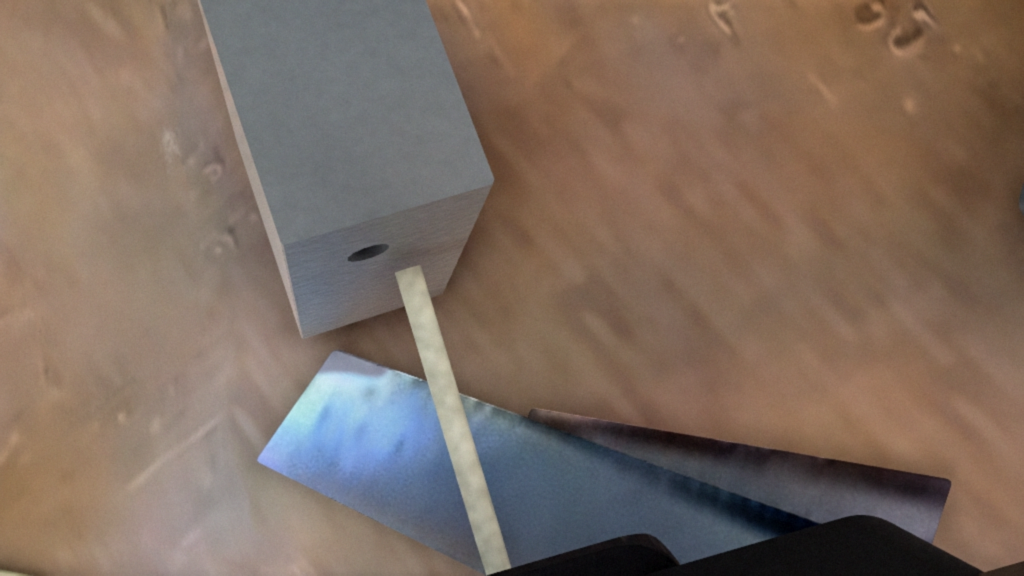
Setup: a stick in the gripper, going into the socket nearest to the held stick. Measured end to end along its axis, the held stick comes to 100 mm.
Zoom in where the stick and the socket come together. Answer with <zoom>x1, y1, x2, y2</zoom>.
<zoom>290, 200, 480, 390</zoom>
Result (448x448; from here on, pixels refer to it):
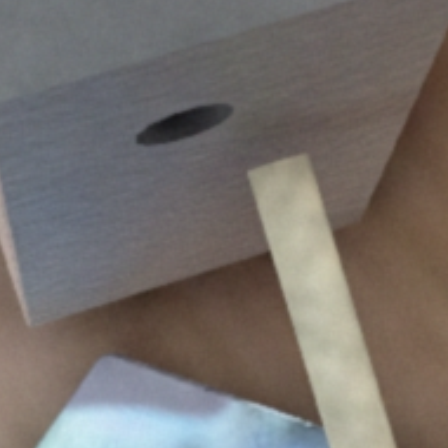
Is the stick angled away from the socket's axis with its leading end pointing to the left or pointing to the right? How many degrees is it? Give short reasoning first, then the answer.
Leading end at [277, 162]
20 mm back along its center line: [354, 415]
If it were straight, that would be at [366, 410]
The difference has a component of 12.3 px to the left
At about 13.44 px/mm, that's 12.3 / 13.44 = 0.9 mm
Its back end leans asin(0.9 / 20) = 3° that way, so its leading end points to the right
Answer: Right, 3°
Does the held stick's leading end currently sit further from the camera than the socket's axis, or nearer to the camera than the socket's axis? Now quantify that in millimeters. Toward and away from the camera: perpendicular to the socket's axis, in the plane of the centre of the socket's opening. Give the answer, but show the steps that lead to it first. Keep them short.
Leading end at [277, 162], socket at [185, 124]
Gap along the axis ≈ 2.4 mm
Pushed straight in, it lands at [266, 133]
Its miss has a component of 34.7 px further from the camera
Scale that way ≈ 3.44 px/mm
Offset = 34.7 / 3.44 = 10.1 mm
Answer: Further, 10.1 mm
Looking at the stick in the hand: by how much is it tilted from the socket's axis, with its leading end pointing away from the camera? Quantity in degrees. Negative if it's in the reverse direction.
-10
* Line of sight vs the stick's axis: 87°
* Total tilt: 10°
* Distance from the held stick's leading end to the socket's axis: 11.5 mm
